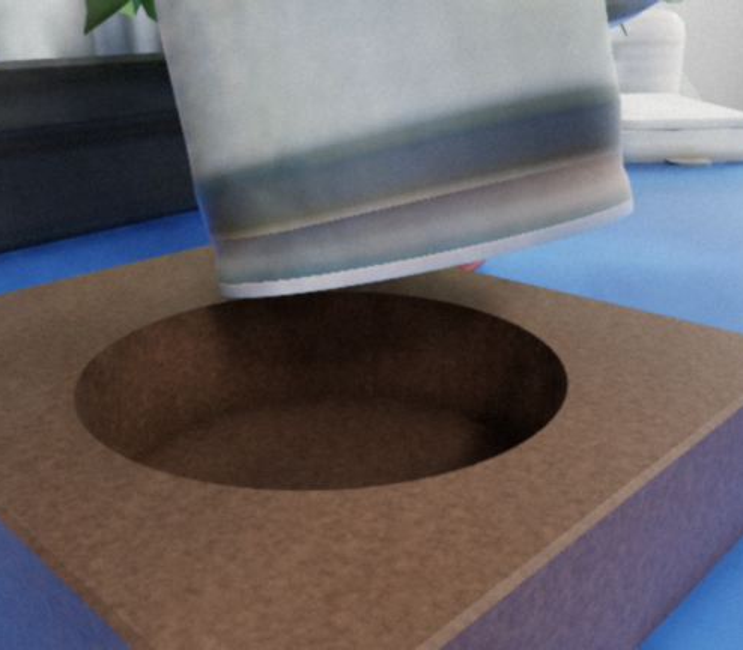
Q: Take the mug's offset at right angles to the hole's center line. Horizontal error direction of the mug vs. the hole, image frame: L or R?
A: R
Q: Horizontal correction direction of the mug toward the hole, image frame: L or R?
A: L
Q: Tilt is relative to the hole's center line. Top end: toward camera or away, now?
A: away
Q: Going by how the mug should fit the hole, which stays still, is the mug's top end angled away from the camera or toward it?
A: The top end is angled 10.0 degrees away from the camera.
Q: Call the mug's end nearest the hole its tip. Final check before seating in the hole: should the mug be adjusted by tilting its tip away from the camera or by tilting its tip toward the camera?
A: It should be adjusted by tilting its tip 10.0° away from the camera.
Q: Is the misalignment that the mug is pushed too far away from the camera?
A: Yes
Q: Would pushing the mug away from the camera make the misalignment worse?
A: Yes
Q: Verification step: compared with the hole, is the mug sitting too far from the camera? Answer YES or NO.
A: YES
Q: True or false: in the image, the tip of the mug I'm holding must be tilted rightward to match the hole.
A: False
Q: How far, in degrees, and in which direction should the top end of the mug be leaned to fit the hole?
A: 11.1° to the right
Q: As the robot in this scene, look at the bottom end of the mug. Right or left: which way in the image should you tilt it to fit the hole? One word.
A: left
